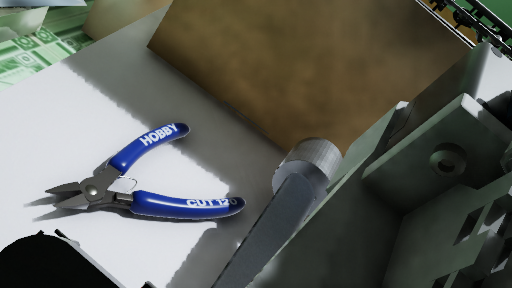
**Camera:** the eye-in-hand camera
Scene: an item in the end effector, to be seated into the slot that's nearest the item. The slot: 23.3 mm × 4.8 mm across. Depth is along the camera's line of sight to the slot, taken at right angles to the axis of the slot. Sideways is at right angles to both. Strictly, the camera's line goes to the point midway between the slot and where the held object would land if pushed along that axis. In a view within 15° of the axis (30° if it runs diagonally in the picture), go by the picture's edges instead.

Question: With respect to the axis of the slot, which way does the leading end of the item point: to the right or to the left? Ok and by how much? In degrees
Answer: 1° right

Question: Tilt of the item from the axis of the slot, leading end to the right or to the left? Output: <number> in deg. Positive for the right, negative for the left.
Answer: 1

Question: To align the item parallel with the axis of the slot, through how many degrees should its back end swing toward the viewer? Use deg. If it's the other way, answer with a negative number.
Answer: 7

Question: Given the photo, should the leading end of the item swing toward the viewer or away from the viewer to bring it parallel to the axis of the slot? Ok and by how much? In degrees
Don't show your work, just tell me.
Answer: 7° away

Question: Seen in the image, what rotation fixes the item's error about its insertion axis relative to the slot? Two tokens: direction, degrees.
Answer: anticlockwise 10

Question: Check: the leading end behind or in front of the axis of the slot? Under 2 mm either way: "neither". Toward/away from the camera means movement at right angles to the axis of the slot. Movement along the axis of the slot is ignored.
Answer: In front

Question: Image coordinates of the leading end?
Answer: (305, 180)

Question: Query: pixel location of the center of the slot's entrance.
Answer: (301, 188)

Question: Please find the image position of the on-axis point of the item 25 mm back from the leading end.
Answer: (291, 203)

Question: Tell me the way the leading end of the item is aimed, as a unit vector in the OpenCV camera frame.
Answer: [0.40, -0.45, 0.80]

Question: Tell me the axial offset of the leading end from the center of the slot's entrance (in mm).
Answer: 3.6

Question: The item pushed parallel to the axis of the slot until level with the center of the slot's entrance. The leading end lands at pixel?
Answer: (307, 177)

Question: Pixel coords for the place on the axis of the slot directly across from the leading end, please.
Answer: (299, 190)
